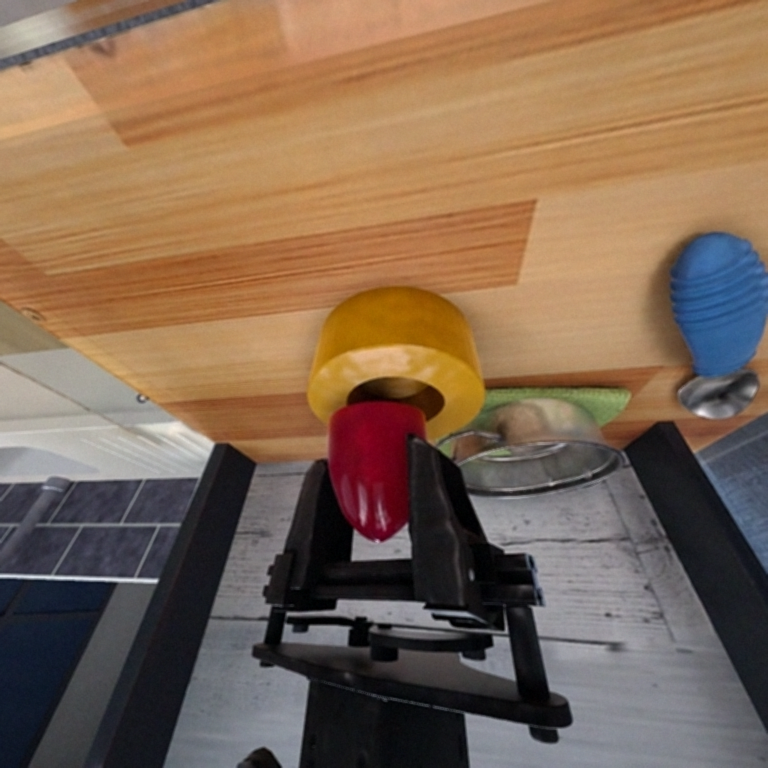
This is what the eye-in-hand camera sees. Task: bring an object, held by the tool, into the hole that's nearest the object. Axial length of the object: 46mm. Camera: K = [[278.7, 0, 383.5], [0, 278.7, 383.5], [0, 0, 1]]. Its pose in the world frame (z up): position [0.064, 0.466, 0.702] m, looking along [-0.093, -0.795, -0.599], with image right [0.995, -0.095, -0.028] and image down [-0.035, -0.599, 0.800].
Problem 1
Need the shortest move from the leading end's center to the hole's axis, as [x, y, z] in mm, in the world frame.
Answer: [8.1, 2.1, 0.0]

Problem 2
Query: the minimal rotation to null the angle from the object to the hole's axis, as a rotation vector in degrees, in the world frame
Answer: [-8, -4, 0]

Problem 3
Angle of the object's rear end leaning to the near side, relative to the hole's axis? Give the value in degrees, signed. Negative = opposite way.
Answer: -7

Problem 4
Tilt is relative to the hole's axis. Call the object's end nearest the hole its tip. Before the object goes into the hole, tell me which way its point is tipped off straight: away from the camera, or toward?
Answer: Toward

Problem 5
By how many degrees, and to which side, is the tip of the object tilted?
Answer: 5° to the left

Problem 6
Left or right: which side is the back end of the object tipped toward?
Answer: Right

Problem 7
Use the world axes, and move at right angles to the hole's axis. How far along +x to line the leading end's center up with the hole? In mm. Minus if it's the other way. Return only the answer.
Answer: 8

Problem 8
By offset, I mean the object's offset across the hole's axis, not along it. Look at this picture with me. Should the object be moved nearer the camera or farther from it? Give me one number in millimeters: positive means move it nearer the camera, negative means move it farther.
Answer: +3 mm

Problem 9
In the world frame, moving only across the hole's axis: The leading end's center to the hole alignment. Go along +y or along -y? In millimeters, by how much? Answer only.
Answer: 2 mm +y

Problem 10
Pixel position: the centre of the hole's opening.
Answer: (395, 407)

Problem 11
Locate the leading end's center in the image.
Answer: (376, 421)

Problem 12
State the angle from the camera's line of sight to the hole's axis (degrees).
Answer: 58

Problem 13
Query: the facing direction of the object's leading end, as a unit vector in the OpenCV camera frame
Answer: [-0.06, -0.87, 0.49]

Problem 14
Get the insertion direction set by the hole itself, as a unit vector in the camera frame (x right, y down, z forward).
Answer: [0.03, -0.80, 0.60]

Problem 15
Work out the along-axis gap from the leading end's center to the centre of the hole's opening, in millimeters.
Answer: 6

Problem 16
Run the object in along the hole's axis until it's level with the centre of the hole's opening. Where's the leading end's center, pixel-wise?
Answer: (377, 410)
